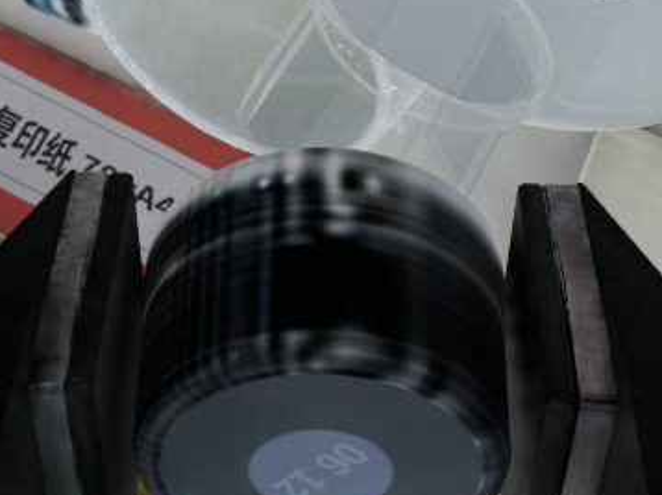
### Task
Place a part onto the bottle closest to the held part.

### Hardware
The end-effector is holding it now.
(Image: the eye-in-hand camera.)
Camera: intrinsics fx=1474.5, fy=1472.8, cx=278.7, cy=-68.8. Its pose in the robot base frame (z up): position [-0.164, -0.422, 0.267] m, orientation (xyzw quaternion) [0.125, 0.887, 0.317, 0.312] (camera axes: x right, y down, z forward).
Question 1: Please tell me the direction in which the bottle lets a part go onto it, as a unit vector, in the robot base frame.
[0.00, 0.00, -1.00]

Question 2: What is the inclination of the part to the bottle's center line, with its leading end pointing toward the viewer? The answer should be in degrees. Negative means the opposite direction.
-17

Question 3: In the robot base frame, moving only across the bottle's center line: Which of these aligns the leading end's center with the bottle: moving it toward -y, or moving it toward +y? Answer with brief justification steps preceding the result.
Move to the right ≈ -3.0 mm, along [-0.73, 0.68, 0.00]
Move away from the viewer ≈ 5.4 mm, along [0.68, 0.73, 0.00]
y: -3.0 × 0.68 + 5.4 × 0.73 = 1.9 mm
Answer: +y

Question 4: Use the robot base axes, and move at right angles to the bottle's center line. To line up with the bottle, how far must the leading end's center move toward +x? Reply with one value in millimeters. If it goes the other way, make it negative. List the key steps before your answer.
Move to the right ≈ -3.0 mm, along [-0.73, 0.68, 0.00]
Move away from the viewer ≈ 5.4 mm, along [0.68, 0.73, 0.00]
x: -3.0 × -0.73 + 5.4 × 0.68 = 5.9 mm
Answer: 5.9

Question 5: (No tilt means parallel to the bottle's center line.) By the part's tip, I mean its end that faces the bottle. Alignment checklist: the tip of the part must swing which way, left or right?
right

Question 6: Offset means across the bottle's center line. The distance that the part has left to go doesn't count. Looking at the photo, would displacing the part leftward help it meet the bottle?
Yes

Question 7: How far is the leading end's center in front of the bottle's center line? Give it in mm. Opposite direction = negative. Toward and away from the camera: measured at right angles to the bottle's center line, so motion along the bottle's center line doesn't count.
5.4

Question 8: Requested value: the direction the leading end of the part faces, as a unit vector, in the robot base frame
[0.46, -0.06, -0.89]

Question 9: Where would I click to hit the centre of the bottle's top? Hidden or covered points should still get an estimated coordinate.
(349,163)

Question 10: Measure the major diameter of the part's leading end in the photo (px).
354

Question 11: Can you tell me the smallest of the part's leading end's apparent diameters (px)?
234

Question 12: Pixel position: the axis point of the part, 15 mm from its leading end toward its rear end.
(320,414)

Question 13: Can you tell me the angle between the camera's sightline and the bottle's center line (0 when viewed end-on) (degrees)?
59

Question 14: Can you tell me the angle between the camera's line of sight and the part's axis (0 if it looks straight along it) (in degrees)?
50

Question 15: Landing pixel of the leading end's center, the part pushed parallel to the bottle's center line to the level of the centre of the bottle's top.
(391,153)
